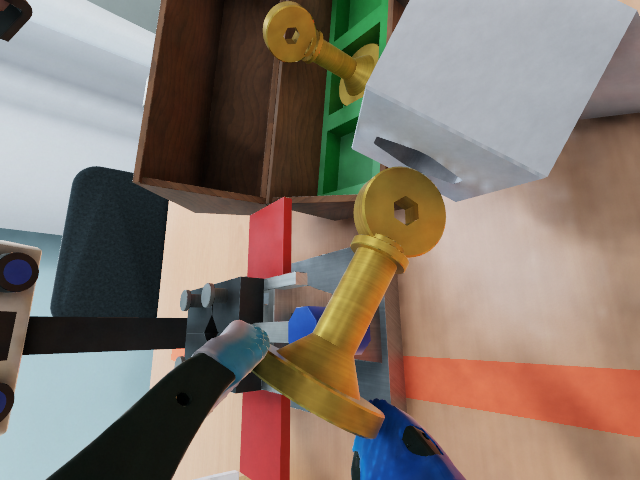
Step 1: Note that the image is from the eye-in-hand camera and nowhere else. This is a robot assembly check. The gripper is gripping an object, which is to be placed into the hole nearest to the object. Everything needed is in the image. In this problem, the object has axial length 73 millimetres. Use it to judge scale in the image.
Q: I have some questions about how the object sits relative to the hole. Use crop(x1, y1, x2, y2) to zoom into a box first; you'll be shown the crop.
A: crop(220, 130, 570, 480)
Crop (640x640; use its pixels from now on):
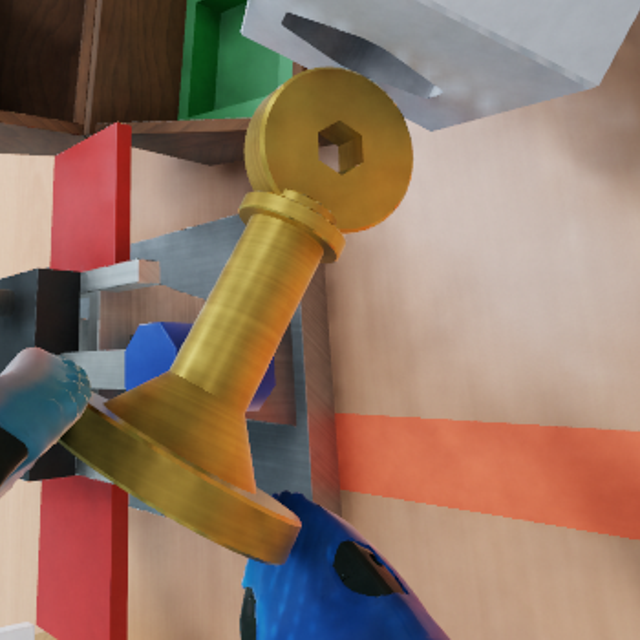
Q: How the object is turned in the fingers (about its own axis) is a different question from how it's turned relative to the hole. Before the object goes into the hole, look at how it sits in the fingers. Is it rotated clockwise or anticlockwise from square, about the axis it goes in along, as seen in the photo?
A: It's rotated anticlockwise from square.
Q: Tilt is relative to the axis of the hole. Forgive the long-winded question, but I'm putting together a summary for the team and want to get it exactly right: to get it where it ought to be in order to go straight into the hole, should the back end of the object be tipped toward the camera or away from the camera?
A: Away
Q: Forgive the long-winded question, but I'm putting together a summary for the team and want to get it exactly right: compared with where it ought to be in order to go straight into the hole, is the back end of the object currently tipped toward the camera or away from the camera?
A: Toward
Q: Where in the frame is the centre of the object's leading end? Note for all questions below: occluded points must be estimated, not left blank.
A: (362, 87)
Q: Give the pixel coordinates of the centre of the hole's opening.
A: (359, 56)
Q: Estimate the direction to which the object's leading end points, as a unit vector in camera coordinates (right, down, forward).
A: [0.48, -0.84, 0.26]
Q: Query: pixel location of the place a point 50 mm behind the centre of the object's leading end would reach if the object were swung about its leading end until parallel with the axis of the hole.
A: (229, 339)
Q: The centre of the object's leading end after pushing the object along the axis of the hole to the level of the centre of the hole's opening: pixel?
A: (374, 65)
